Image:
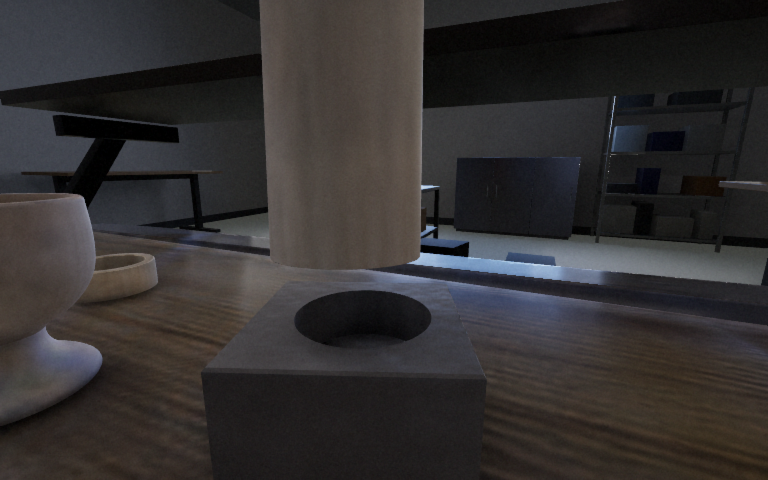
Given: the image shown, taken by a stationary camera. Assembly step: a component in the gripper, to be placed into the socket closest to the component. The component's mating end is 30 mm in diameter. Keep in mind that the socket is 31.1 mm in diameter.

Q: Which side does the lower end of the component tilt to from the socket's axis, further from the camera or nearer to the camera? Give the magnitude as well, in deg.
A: nearer, 5 deg
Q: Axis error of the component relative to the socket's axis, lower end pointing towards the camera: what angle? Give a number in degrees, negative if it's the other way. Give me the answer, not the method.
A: +5
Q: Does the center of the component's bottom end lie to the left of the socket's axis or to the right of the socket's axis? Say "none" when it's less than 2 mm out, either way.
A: left
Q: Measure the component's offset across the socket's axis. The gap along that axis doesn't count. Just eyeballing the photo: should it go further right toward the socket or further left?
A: It should go further right.
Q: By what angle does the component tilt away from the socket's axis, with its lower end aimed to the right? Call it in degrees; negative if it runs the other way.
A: 0
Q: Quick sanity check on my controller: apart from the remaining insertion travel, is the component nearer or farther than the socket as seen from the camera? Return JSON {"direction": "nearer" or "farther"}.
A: {"direction": "nearer"}
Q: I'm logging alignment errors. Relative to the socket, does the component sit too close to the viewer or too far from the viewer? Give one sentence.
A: It sits too close to the viewer.
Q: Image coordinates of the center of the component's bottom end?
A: (346, 254)
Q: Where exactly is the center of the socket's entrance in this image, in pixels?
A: (363, 313)
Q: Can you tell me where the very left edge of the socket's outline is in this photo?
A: (294, 315)
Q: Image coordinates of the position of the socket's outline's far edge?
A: (362, 290)
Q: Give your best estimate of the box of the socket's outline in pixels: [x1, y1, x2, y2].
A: [294, 290, 430, 348]
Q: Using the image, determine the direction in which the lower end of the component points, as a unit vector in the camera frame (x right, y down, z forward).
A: [0.00, 0.99, 0.13]
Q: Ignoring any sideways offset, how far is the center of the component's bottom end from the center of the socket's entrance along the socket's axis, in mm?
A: 15.5 mm
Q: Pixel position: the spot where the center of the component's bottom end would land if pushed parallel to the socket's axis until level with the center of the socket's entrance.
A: (348, 324)
